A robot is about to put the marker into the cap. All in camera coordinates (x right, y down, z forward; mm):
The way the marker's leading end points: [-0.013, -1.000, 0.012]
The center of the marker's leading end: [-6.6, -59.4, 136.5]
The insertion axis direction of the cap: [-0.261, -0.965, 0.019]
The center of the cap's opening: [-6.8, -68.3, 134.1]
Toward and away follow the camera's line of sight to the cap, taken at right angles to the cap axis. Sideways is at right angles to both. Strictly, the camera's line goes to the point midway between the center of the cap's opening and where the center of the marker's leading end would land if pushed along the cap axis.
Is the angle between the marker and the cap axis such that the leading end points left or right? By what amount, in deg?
14° right
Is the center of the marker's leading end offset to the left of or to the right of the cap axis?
left
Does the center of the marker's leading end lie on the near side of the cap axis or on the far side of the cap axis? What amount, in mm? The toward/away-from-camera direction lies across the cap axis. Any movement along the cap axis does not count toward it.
2.4 mm to the far side
